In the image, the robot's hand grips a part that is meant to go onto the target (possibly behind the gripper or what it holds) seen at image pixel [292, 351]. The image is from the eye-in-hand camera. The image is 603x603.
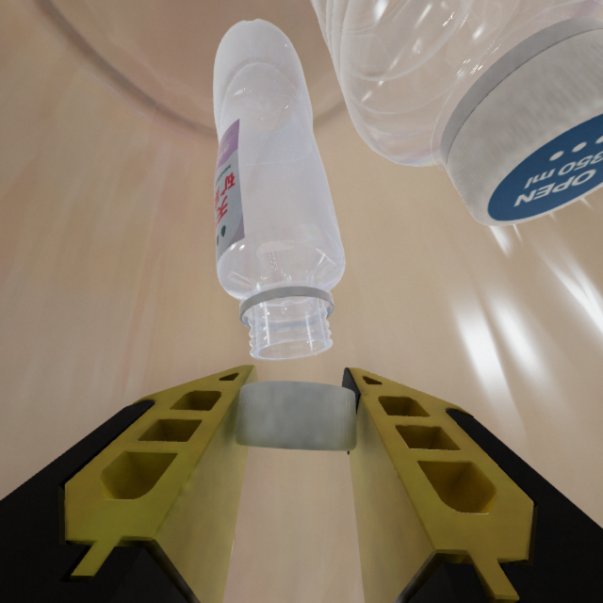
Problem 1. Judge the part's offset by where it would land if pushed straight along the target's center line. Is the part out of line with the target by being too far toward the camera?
Yes
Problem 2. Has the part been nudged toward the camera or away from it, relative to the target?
Toward it
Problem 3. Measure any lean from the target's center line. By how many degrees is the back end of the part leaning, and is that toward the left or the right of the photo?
10°, toward the left.
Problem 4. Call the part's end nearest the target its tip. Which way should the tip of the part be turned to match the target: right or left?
Left
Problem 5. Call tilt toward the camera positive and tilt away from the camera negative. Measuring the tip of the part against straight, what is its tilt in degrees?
-5°
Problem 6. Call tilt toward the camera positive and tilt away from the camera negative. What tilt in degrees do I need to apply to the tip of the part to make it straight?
+5°
